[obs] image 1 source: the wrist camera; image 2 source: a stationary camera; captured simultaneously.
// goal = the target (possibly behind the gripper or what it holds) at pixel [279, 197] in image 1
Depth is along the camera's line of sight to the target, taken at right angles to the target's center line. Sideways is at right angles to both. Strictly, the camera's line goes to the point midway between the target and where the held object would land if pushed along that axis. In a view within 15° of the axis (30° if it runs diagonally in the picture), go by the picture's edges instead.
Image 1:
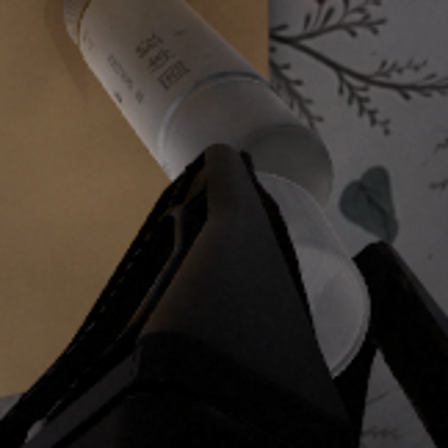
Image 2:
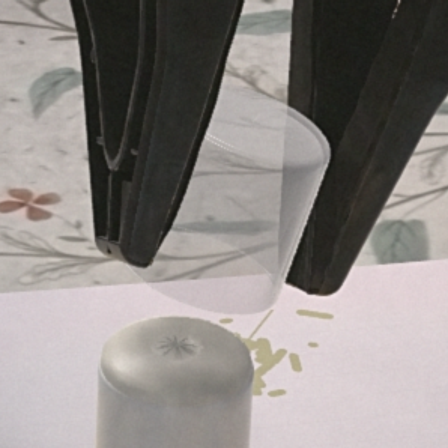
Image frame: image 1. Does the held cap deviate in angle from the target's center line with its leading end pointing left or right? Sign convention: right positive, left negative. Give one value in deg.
+6
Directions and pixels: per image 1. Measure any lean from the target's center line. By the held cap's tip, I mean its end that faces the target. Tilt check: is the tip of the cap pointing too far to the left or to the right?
right
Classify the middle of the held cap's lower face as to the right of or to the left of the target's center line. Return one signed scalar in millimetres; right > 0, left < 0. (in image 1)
-9
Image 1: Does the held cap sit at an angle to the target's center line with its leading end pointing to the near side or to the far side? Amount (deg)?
Far side, 16°
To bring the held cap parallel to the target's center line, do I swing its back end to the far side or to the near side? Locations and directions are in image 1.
Far side
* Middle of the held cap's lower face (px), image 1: (249, 249)
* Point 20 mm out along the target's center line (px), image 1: (336, 261)
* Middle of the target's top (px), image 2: (177, 344)
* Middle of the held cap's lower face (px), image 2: (196, 268)
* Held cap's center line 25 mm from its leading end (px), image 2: (251, 123)
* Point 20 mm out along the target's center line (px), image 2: (182, 229)
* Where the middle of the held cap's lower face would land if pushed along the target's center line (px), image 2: (194, 312)
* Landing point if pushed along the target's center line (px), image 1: (229, 224)
